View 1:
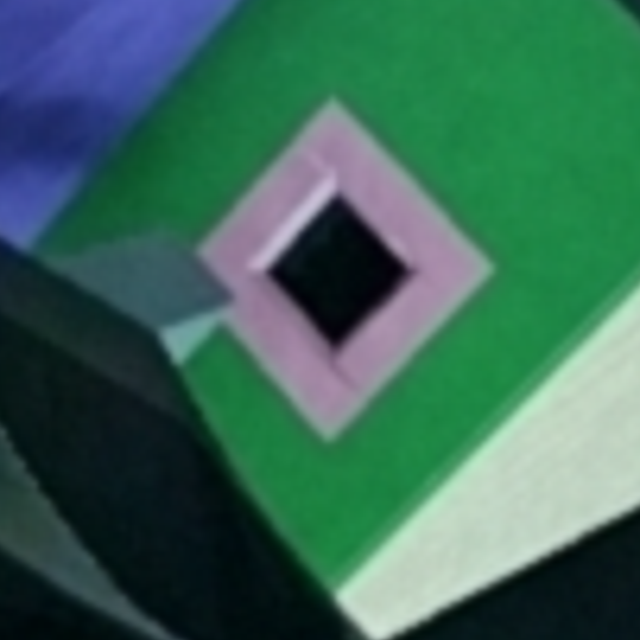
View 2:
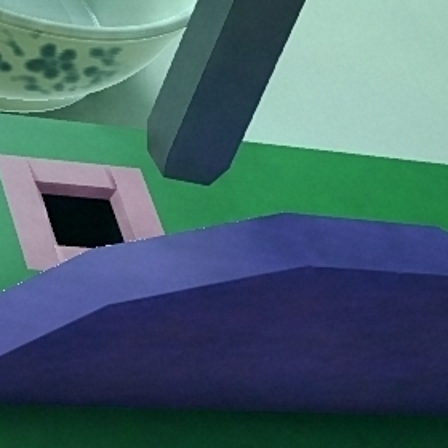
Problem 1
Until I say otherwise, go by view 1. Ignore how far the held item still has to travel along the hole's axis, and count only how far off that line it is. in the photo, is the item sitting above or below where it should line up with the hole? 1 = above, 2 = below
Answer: 2
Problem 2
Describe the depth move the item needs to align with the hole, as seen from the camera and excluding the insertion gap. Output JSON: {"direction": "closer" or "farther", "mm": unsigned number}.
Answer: {"direction": "closer", "mm": 8.3}
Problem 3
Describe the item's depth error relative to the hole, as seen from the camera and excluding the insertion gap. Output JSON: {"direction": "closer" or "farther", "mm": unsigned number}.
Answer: {"direction": "farther", "mm": 8.3}
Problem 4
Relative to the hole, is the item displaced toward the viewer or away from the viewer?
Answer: Away from the viewer
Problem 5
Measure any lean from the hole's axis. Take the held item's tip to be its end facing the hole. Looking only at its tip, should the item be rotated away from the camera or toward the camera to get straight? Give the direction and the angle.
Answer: Toward the camera, 6°
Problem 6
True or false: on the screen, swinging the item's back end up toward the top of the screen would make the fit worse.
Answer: False
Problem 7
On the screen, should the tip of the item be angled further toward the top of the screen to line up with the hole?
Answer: No
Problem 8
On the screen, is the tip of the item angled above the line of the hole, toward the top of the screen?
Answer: Yes
